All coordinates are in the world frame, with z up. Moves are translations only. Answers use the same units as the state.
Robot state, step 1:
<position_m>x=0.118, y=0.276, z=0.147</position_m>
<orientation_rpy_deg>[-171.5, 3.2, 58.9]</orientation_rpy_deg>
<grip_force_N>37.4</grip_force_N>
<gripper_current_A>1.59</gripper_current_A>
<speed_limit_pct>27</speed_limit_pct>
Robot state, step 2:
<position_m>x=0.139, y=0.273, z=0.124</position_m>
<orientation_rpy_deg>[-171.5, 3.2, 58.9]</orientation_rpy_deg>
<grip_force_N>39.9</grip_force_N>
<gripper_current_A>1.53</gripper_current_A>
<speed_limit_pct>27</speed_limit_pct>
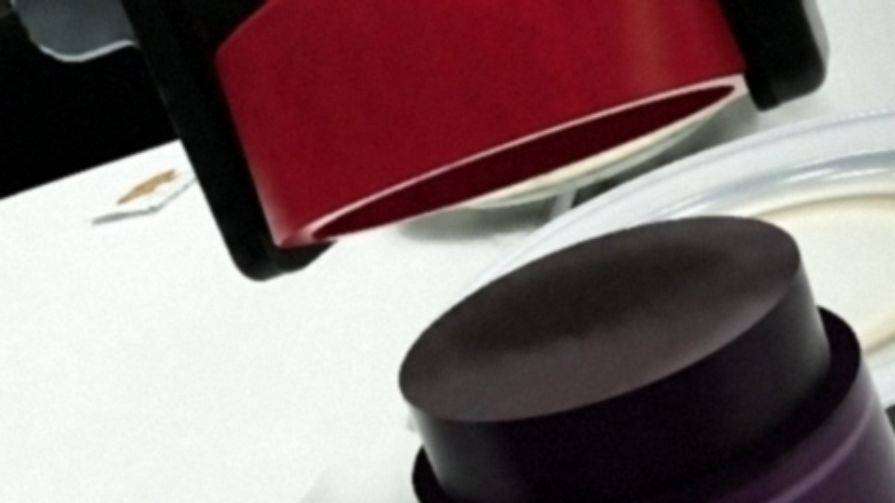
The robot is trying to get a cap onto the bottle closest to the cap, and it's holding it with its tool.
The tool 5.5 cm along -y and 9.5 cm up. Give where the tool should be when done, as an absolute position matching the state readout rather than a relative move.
x=0.139, y=0.218, z=0.219
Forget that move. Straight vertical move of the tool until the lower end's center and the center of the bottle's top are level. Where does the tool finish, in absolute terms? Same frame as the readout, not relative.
x=0.139, y=0.273, z=0.106
